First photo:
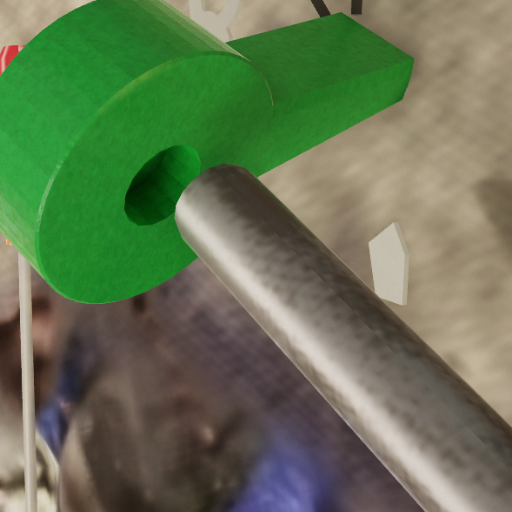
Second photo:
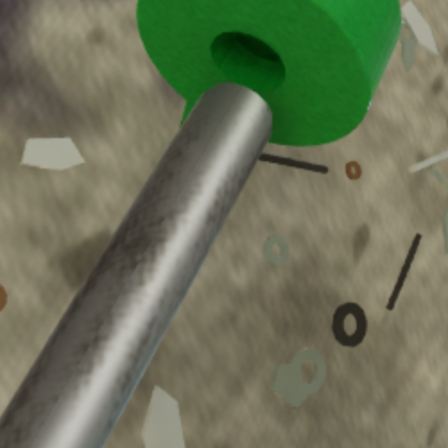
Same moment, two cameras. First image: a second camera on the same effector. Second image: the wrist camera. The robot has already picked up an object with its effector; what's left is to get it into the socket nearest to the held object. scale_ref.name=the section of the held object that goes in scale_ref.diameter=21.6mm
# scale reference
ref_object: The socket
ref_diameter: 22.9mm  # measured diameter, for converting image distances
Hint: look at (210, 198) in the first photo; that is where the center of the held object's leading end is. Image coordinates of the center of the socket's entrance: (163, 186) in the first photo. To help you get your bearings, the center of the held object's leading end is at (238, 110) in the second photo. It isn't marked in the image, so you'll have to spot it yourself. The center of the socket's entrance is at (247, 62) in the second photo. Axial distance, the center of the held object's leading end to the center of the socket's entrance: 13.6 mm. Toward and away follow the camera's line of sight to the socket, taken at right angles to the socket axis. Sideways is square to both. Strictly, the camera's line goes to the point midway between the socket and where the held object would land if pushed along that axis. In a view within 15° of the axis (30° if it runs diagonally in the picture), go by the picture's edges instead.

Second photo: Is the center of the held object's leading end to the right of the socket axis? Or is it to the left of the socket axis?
Right
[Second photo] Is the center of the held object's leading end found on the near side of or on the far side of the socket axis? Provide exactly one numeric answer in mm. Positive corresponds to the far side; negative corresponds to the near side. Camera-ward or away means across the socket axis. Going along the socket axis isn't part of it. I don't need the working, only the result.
2.8
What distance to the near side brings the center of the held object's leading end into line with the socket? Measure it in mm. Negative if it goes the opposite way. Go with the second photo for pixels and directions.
2.8
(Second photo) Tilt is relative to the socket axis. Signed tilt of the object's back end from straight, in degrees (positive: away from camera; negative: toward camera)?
-6°
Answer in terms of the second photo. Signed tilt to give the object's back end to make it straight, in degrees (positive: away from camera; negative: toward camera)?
+6°
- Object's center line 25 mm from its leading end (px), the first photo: (275, 266)
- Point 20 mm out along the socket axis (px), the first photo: (216, 234)
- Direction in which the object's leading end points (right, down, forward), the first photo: [-0.53, -0.59, 0.61]
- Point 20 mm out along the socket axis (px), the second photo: (216, 113)
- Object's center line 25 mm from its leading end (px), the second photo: (200, 176)
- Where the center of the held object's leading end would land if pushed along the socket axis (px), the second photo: (258, 75)
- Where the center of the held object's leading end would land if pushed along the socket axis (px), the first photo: (174, 167)
